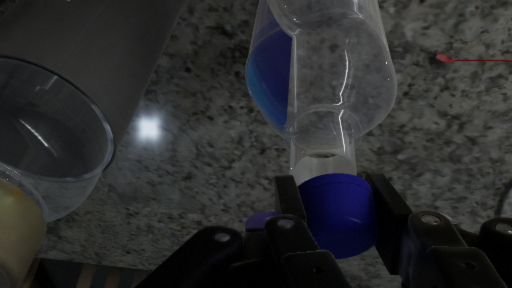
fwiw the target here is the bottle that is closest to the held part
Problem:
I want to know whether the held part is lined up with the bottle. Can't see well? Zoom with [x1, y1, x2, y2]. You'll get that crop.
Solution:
[220, 90, 400, 270]
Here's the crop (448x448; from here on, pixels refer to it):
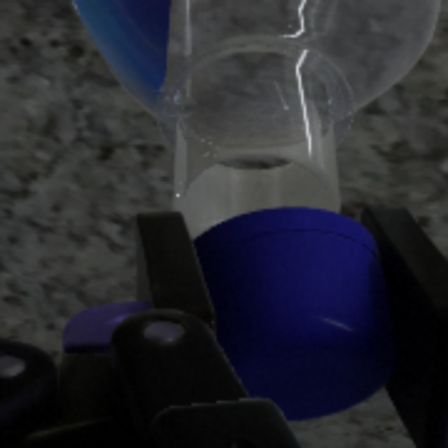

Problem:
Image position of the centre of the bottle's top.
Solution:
(255, 206)

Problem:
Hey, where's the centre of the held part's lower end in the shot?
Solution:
(276, 263)

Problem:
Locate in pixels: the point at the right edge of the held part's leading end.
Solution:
(377, 253)

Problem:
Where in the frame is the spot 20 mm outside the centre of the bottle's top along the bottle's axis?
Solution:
(258, 312)

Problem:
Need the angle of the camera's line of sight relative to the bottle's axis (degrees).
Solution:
47

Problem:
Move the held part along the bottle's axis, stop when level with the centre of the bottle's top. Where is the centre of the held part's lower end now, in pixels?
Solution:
(274, 227)

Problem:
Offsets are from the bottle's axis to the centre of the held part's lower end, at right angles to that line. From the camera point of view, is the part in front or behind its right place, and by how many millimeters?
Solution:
Behind, 4.9 mm

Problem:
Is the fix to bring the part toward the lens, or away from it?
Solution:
Toward the lens, 4.9 mm.

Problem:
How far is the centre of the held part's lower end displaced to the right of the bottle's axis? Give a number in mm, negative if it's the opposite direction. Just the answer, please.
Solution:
2.8

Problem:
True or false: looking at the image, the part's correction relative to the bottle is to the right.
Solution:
False

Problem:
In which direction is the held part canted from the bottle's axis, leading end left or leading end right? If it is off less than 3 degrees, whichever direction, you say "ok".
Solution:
left

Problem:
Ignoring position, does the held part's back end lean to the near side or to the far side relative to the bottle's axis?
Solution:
far side

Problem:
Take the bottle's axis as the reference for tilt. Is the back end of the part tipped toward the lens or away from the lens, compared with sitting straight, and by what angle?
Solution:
Away from the lens, 7°

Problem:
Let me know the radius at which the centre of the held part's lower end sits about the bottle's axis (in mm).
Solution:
5.7
